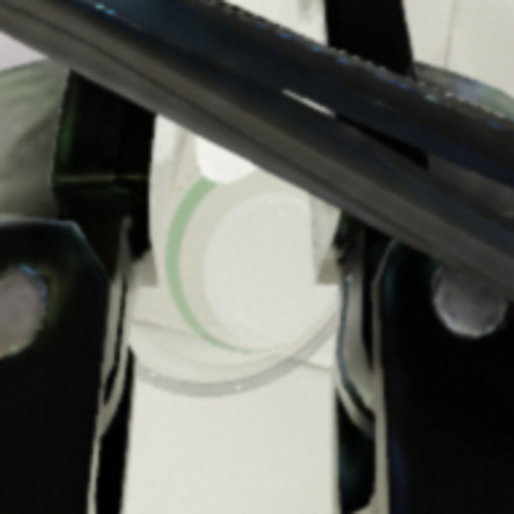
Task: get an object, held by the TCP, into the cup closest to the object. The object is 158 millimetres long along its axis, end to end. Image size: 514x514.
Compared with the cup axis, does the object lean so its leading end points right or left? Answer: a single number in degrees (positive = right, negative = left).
-12.5
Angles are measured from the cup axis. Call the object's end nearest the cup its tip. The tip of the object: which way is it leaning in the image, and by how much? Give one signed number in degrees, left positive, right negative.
12.5°
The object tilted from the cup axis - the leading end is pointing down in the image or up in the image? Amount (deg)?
1.7° up
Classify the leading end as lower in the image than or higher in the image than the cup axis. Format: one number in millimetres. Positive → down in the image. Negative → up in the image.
5.6
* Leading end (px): (220, 180)
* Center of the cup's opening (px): (219, 203)
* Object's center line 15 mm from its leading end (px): (221, 165)
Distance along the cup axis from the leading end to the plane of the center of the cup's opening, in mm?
Can't tell exactly from this far: probably 44 to 71 mm. A closer look would settle it.
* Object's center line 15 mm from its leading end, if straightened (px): (207, 163)
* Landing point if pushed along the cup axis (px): (253, 223)
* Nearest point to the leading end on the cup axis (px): (179, 157)
